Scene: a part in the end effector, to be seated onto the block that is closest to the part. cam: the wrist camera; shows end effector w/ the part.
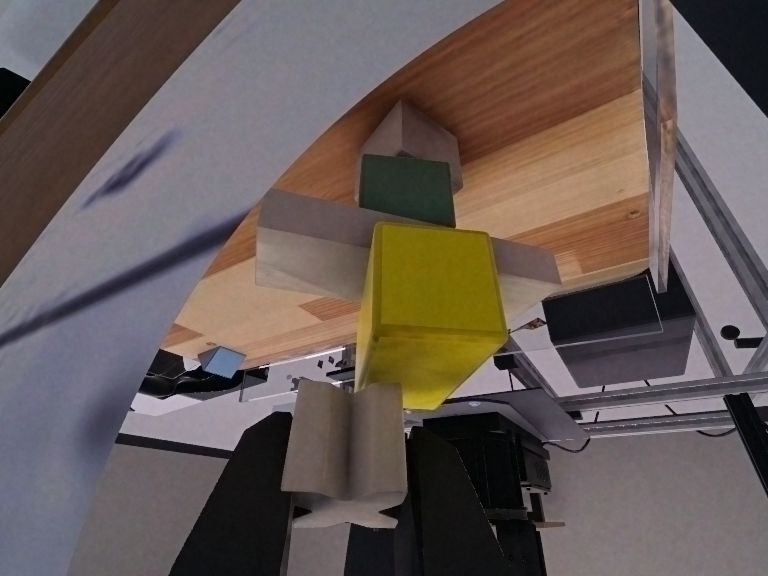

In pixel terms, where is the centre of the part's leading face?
[351, 406]
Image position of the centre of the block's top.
[413, 382]
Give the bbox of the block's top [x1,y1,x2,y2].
[353, 332, 511, 410]
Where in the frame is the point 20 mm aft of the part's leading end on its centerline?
[346, 489]
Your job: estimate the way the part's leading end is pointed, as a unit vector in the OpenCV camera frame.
[-0.01, -0.69, 0.73]
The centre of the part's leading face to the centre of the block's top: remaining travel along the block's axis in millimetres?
6.4 mm
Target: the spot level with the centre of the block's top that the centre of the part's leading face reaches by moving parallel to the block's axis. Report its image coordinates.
[352, 382]
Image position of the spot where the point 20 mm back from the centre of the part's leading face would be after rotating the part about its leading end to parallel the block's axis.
[346, 494]
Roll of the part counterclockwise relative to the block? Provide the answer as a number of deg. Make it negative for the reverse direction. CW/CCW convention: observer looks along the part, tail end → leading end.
4
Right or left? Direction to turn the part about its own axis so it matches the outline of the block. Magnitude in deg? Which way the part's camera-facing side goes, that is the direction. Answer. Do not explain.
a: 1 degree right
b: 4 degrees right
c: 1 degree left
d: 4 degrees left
b
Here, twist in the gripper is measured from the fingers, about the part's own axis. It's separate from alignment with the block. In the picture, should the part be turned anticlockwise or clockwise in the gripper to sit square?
clockwise
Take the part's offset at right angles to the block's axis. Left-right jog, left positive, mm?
-16.2 mm
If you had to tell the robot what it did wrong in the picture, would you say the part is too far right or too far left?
I'd say it's too far left.
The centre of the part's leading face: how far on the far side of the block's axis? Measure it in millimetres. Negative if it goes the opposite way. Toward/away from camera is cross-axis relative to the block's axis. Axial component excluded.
1.0
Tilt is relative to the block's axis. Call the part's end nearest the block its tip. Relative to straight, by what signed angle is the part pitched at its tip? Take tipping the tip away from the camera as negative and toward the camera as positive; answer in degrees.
-15°
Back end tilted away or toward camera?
toward
